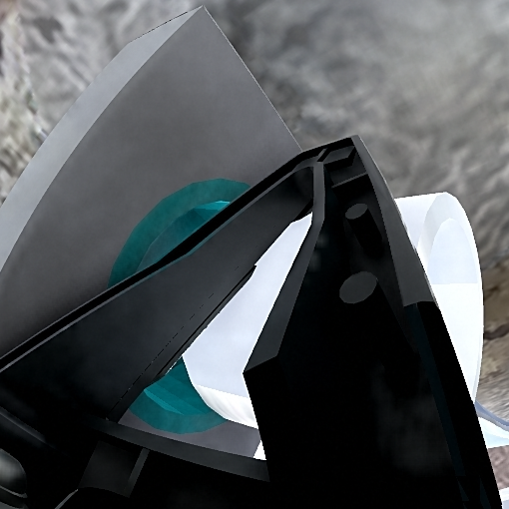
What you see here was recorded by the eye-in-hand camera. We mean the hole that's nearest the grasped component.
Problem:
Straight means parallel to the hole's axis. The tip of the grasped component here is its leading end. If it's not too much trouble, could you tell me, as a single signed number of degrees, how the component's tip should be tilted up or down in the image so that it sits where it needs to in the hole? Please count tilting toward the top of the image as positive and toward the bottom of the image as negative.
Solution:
+11°
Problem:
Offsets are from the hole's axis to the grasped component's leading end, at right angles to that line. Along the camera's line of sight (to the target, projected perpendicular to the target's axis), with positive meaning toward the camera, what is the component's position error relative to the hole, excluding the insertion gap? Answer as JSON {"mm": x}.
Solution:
{"mm": -8}
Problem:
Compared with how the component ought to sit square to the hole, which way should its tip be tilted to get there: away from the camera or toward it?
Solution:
Toward it
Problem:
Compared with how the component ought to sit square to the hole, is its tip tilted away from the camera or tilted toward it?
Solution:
Away from the camera
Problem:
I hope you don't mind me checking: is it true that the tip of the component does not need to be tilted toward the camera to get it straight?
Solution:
No
